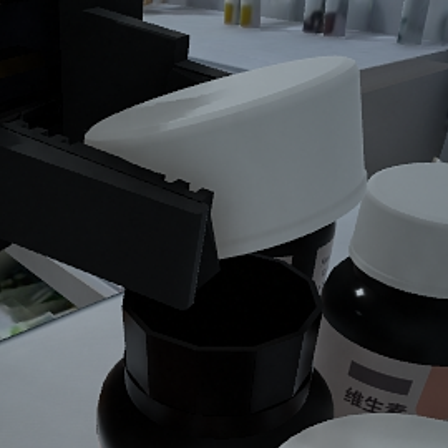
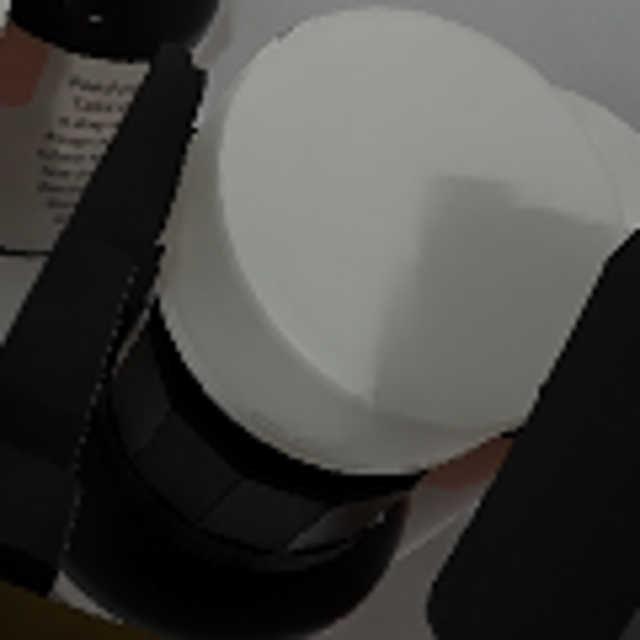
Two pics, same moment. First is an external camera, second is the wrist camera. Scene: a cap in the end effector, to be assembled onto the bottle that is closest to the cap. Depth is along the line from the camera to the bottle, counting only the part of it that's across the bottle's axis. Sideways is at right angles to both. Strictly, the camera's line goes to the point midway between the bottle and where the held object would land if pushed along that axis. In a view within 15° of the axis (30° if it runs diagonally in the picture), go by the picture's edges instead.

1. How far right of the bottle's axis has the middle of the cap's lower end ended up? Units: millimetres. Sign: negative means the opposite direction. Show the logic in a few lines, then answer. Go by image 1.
Lower end at [233, 210], bottle at [220, 293]
Gap along the axis ≈ 17.0 mm
Pushed straight on, it lands at [228, 290]
Its miss has a component of 7.3 px right
Scale that way ≈ 4.77 px/mm
Offset = 7.3 / 4.77 = 1.5 mm
=> 1.5
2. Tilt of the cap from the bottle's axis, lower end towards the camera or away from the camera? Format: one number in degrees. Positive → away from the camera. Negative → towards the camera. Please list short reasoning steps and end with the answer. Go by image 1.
If it were straight, the cap would be seen about 68° from end-on
It's seen about 74° from end-on
Its rear end leans 74 - 68 = 6° away from the camera, so its lower end points towards the camera
=> -6
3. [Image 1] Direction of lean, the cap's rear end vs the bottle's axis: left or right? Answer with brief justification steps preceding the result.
Lower end at [233, 210]
10 mm back along its center line: [223, 153]
If it were straight, that would be at [237, 153]
The difference has a component of 13.8 px left
At about 5.65 px/mm, that's 13.8 / 5.65 = 2.4 mm
Its rear end leans asin(2.4 / 10) = 14° that way, so its lower end points right
=> Left
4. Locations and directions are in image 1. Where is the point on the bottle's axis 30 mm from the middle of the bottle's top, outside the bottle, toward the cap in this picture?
[229, 137]
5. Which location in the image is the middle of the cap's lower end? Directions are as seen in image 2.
[360, 267]
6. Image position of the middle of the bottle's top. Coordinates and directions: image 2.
[311, 353]
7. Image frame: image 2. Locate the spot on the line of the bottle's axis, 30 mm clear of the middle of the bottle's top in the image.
[430, 209]
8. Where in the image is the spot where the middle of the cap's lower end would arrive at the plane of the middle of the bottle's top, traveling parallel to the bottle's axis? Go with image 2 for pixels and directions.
[299, 342]
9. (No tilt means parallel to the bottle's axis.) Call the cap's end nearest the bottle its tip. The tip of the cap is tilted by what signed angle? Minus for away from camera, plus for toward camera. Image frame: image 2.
-13°
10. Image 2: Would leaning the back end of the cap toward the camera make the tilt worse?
Yes
